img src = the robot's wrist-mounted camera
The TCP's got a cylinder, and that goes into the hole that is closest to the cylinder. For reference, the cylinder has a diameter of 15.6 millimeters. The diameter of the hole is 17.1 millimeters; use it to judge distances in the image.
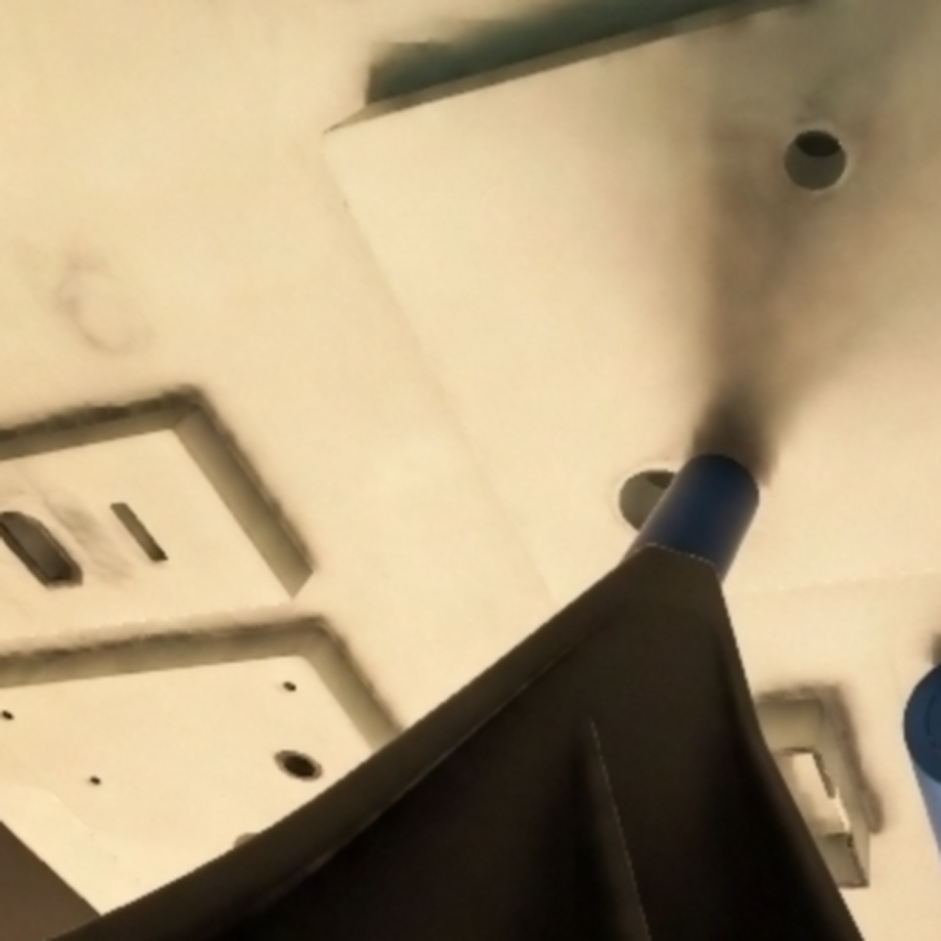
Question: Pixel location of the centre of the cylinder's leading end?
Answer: (718, 490)

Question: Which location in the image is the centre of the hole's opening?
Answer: (663, 506)

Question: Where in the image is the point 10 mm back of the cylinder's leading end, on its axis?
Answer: (700, 522)

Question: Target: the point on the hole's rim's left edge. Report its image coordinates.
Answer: (618, 494)

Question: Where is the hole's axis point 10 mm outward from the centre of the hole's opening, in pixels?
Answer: (652, 544)

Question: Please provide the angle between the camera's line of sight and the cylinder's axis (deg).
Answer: 37 degrees

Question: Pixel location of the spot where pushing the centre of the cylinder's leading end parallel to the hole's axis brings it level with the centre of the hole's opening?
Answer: (721, 478)

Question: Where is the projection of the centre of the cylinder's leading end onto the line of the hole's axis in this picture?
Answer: (659, 519)

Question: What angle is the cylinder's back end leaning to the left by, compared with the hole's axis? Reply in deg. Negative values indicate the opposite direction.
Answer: +10

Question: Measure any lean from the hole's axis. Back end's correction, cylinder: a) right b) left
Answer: a

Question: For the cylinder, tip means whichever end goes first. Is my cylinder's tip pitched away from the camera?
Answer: Yes.

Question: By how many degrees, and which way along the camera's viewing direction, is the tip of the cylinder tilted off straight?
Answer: 5° away from the camera

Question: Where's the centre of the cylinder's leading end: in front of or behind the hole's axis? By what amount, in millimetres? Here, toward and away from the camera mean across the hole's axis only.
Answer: In front, 10.2 mm
